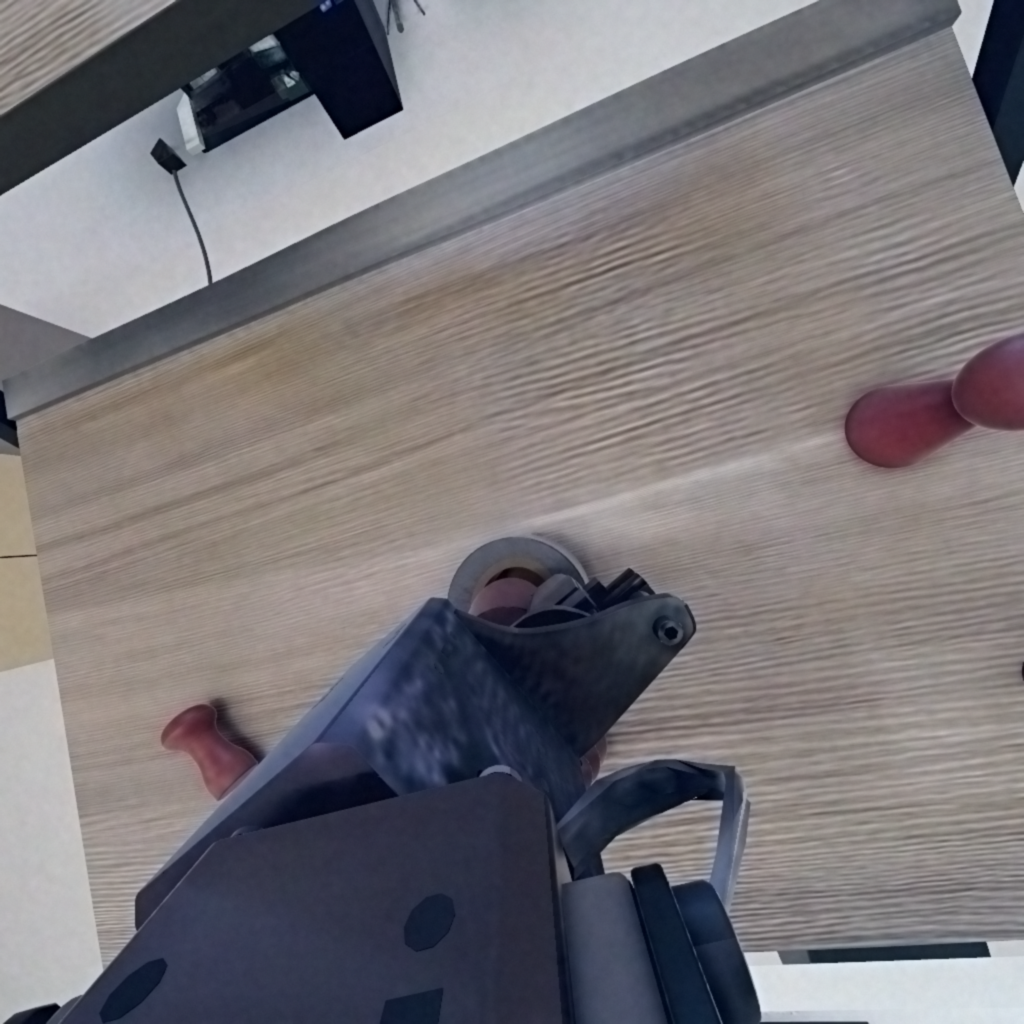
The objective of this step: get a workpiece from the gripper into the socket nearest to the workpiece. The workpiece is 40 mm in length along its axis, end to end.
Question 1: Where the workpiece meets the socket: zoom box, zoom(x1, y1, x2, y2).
zoom(450, 500, 630, 680)
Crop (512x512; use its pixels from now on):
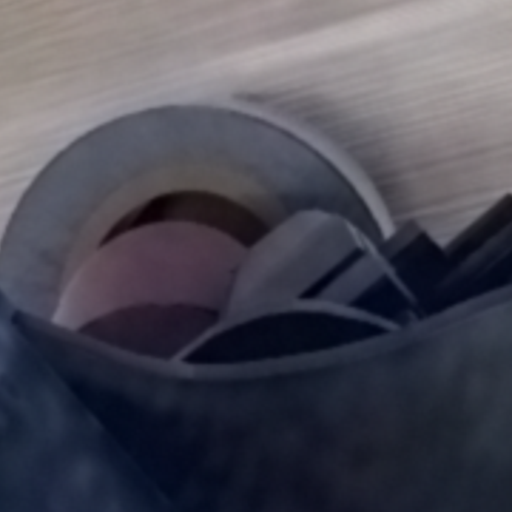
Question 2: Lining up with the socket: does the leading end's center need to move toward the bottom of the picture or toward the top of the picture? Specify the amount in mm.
2.1 mm up
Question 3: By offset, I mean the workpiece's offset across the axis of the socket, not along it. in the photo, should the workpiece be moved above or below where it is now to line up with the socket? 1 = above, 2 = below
1
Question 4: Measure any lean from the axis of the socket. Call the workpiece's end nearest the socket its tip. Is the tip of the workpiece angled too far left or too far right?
Too far left
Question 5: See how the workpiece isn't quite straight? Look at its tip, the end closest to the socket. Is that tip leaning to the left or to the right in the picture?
Left
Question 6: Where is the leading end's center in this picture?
(169, 352)
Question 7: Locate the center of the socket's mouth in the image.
(188, 316)
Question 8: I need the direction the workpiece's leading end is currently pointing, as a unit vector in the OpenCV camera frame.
[0.02, -0.06, 1.00]
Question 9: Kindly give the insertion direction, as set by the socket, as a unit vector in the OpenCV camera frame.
[0.20, 0.03, 0.98]
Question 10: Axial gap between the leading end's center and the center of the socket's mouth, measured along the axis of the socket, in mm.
15.0 mm
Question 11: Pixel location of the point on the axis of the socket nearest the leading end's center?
(169, 338)
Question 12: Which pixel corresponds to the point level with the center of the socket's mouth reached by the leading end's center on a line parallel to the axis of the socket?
(188, 328)
